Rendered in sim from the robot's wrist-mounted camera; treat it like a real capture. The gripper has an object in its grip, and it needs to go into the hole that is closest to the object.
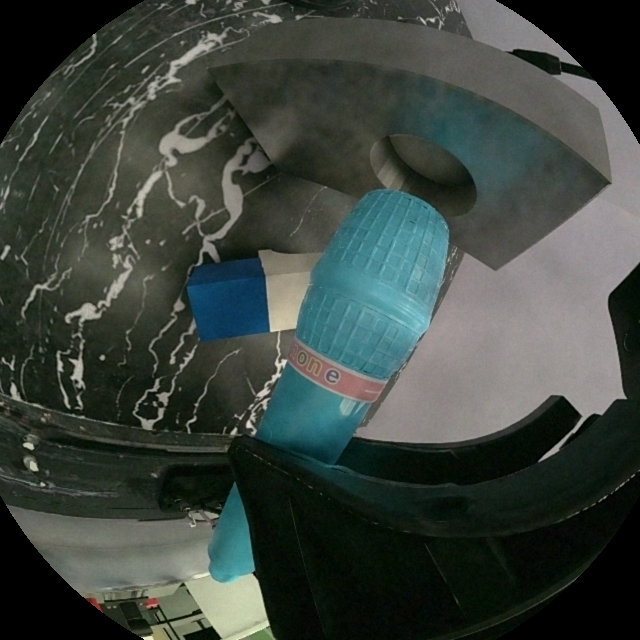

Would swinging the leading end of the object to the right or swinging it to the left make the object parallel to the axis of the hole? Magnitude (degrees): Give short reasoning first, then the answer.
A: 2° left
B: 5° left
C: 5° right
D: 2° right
Leading end at (406, 214)
50 mm back along its center line: (353, 333)
If it were straight, that would be at (342, 327)
The difference has a component of 12.8 px to the right
At about 2.81 px/mm, that's 12.8 / 2.81 = 4.6 mm
Its tail end leans asin(4.6 / 50) = 5° that way, so its leading end points to the left
So: C

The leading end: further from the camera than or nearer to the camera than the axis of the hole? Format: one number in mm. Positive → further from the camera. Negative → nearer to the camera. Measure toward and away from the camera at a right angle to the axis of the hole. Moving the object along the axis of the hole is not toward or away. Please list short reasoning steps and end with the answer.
Leading end at (406, 214), hole at (421, 179)
Gap along the axis ≈ 12.5 mm
Pushed straight in, it lands at (419, 191)
Its miss has a component of 11.7 px further from the camera
Scale that way ≈ 1.4 px/mm
Offset = 11.7 / 1.4 = 8.4 mm
So: 8.4

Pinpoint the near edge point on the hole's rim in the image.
(439, 144)

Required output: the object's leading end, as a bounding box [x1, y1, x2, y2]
[366, 185, 449, 238]

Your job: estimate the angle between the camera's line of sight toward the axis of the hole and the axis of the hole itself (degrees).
53

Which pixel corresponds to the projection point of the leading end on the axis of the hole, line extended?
(408, 203)

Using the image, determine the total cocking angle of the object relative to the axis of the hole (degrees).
5
